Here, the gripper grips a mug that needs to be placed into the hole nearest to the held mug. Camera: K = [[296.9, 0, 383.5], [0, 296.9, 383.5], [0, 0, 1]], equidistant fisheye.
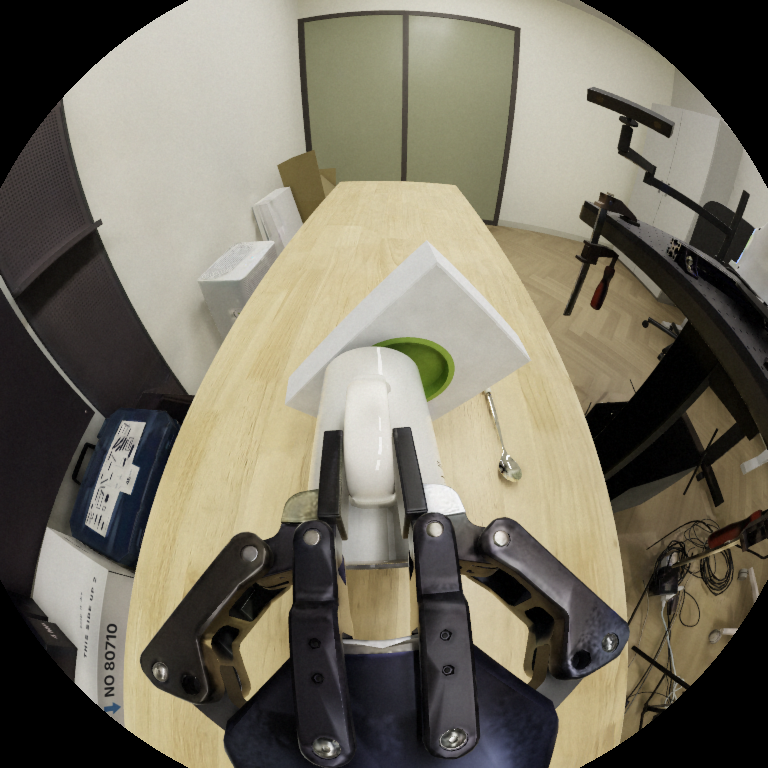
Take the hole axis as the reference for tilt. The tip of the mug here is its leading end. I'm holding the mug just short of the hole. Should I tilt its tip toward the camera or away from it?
Away from the camera.
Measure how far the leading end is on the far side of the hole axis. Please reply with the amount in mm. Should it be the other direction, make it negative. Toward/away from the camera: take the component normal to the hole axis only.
-6.1
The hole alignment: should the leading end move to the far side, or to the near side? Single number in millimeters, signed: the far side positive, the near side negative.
6.1
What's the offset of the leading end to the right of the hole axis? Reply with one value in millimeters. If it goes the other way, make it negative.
-21.8
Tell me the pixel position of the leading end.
[371, 378]
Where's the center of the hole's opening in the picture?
[401, 377]
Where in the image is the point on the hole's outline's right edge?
[448, 372]
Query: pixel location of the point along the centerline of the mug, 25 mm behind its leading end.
[372, 407]
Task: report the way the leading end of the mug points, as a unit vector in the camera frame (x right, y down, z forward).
[-0.06, -0.80, 0.60]
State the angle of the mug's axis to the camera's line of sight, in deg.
52
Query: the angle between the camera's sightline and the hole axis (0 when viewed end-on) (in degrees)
50
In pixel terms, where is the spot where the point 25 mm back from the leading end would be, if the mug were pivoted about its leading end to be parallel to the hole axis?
[373, 406]
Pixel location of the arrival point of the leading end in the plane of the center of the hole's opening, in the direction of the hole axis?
[371, 375]
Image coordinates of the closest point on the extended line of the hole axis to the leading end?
[402, 380]
